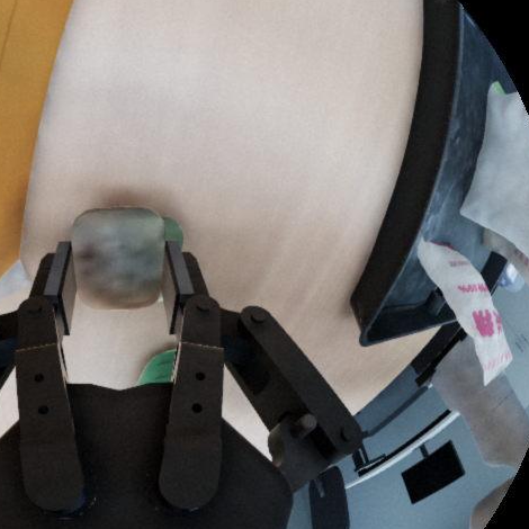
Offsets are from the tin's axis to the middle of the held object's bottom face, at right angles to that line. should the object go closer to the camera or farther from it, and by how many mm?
farther from the camera, 18.5 mm
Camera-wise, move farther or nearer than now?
Farther
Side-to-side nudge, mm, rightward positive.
12.8 mm
